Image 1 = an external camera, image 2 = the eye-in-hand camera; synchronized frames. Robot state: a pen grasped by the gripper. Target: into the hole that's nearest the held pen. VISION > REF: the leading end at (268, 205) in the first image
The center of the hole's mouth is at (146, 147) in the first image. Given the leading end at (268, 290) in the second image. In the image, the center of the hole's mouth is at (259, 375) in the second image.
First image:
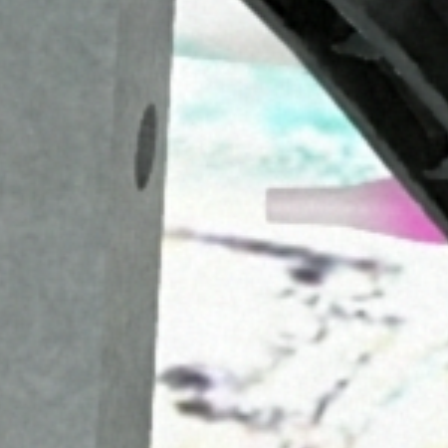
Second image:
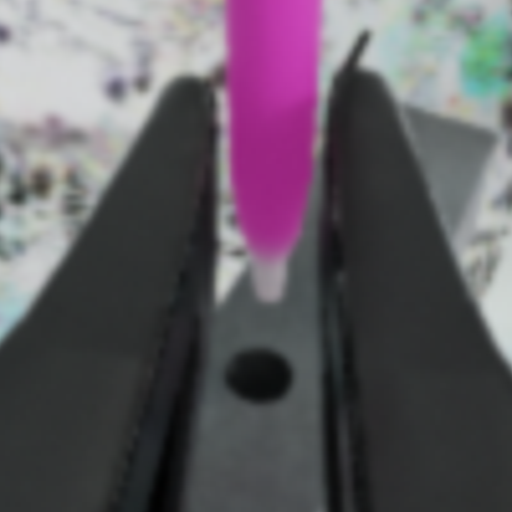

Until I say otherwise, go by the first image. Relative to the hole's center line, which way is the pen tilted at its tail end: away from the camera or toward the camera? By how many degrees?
toward, 2°

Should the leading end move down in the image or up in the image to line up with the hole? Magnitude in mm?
up, 3.3 mm

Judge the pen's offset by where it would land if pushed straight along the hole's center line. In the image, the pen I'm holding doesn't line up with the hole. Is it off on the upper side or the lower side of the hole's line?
lower

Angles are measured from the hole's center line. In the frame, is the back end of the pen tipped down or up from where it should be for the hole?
up

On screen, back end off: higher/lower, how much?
Higher, 7°

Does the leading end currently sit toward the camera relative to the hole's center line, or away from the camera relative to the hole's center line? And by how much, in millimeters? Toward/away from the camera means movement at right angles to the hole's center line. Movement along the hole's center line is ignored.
away, 2.8 mm
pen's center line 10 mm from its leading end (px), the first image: (393, 206)
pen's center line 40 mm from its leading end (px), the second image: (273, 24)
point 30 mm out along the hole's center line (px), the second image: (279, 192)
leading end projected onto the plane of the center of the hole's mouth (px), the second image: (262, 342)
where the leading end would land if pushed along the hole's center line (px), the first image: (148, 189)

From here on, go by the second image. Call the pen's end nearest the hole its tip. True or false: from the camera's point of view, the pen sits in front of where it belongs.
False

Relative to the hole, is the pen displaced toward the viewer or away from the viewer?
Away from the viewer
